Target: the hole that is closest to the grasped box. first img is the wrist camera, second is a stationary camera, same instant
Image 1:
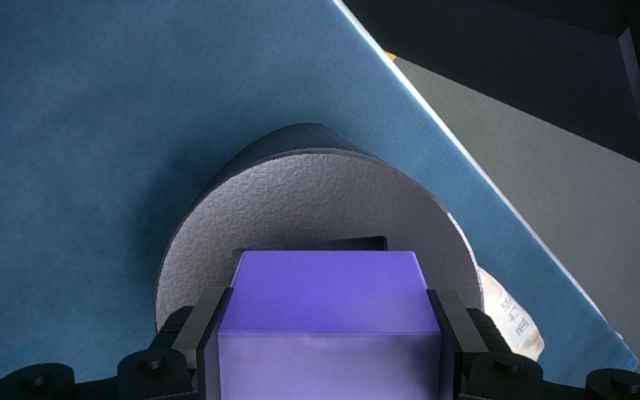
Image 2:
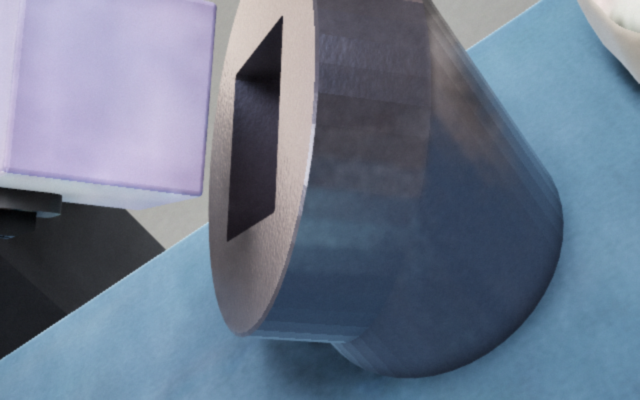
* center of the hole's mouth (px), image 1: (318, 316)
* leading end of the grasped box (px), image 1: (330, 326)
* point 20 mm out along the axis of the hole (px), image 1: (316, 336)
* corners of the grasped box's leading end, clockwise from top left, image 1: (242, 249), (418, 248), (412, 398), (249, 398)
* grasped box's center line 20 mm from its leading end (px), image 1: (331, 361)
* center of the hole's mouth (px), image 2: (253, 135)
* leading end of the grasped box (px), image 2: (177, 113)
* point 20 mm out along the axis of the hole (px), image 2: (183, 126)
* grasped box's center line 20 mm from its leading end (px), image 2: (107, 101)
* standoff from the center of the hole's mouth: 21.2 mm
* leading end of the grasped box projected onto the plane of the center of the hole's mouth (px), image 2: (251, 122)
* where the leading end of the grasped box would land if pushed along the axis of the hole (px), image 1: (330, 306)
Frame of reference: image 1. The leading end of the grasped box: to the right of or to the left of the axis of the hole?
right
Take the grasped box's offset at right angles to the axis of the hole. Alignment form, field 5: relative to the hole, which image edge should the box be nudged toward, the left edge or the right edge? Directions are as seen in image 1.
Left edge
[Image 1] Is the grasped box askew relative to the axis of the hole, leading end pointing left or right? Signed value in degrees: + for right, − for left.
-1
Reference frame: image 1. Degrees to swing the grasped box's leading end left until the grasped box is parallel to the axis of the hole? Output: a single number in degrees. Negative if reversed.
-1
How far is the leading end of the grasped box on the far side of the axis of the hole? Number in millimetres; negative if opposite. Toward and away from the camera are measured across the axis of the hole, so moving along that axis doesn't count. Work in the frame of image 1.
-3.7
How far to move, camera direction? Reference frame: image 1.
3.7 mm away from the camera.
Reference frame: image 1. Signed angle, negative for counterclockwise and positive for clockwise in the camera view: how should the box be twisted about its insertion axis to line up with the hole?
-5°
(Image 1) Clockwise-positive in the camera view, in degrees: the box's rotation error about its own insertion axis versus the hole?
5°
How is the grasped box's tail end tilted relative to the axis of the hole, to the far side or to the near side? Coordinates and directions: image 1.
far side
